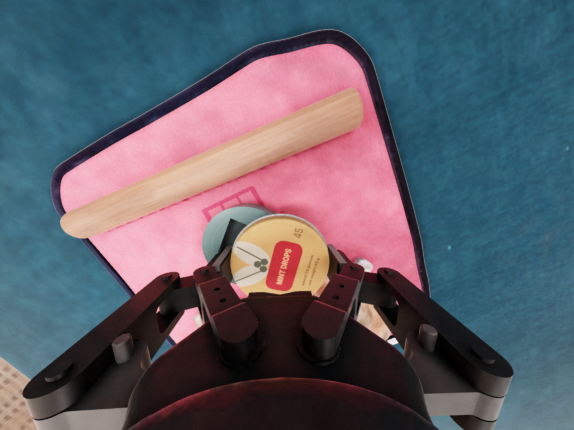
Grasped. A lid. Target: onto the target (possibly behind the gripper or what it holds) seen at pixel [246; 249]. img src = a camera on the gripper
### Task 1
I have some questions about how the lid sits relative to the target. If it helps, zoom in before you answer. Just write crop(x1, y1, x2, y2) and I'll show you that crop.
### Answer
crop(120, 120, 400, 400)
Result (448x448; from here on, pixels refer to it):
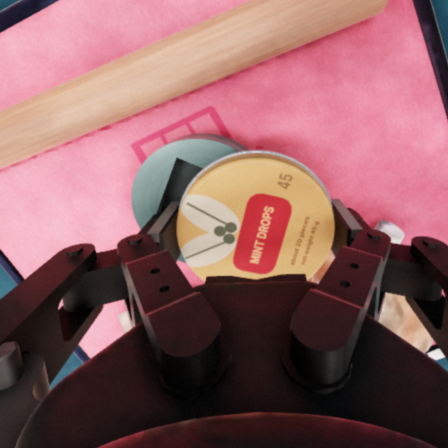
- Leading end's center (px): x=256, y=224
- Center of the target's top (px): x=201, y=207
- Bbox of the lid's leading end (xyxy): [178, 149, 333, 288]
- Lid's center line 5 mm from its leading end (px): x=256, y=229
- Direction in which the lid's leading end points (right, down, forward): [-0.04, -0.27, 0.96]
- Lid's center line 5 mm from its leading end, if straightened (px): x=255, y=230
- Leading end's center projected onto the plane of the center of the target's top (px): x=257, y=217
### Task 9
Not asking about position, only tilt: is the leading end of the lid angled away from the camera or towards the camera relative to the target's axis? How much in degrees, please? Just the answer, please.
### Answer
Away, 2 degrees
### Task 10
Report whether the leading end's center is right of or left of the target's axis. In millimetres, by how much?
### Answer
Right, 29.4 mm
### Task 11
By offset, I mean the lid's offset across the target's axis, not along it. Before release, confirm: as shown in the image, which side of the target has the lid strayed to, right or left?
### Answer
Right
